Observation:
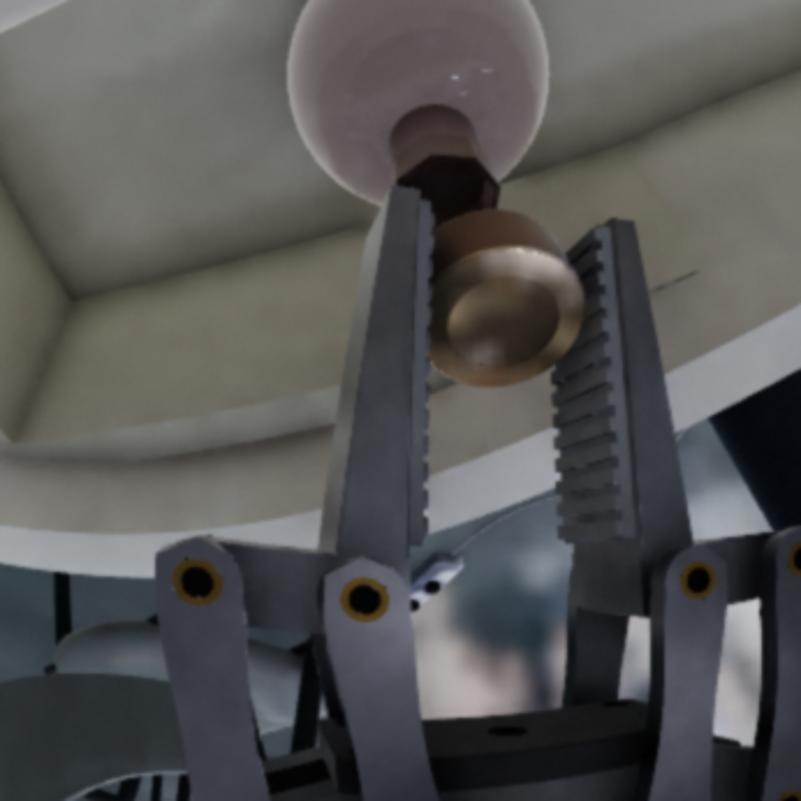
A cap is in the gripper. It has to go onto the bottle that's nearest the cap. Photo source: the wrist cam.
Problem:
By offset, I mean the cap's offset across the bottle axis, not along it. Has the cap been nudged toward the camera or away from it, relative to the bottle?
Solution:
Away from it
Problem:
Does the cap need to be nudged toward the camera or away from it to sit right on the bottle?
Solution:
Toward it
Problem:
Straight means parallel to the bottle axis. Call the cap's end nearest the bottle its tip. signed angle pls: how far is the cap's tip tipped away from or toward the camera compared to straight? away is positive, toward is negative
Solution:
+5°
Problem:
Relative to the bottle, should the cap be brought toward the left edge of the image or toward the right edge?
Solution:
It should be brought toward the left edge.
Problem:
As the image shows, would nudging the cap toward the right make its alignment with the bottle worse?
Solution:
Yes
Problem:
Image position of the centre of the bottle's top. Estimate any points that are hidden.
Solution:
(446, 201)
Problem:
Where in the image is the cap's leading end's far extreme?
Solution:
(501, 338)
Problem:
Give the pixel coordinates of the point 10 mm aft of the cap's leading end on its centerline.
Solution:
(497, 308)
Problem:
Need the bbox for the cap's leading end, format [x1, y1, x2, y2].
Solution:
[405, 207, 562, 341]
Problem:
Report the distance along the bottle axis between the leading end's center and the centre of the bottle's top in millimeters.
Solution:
26.8 mm
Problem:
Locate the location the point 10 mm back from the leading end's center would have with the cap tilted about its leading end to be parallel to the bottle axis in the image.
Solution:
(496, 313)
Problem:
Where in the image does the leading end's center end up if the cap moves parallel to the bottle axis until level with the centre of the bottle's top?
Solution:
(464, 202)
